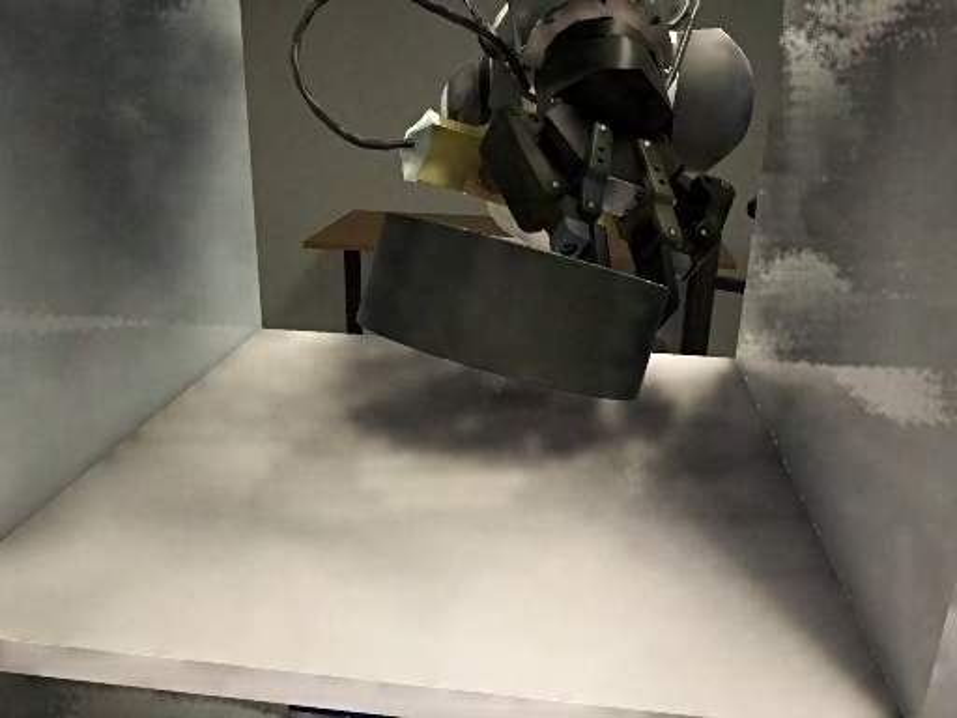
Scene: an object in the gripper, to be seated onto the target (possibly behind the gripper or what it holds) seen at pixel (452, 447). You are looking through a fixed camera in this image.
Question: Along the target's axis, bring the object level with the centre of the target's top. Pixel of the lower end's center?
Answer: (494, 432)

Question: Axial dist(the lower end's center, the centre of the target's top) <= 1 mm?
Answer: No

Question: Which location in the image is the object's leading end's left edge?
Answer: (357, 319)

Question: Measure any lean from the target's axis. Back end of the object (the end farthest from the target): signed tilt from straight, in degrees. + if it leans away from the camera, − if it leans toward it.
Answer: 14°

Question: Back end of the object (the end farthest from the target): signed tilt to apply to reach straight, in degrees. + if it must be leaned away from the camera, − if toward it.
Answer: -14°

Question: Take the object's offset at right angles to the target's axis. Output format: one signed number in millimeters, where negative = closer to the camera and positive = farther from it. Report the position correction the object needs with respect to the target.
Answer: -17.1

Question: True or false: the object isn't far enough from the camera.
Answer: False

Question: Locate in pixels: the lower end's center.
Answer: (496, 357)

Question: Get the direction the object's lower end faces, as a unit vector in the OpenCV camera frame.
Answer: [-0.26, 0.96, 0.10]

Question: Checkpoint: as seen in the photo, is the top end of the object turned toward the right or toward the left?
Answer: right

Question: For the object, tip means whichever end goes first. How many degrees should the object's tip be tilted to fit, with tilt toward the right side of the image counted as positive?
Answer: 14°

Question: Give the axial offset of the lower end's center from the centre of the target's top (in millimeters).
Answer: 36.7 mm

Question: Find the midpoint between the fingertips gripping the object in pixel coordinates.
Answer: (627, 311)

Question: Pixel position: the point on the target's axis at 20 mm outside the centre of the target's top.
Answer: (453, 406)

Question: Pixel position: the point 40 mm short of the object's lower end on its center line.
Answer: (520, 270)
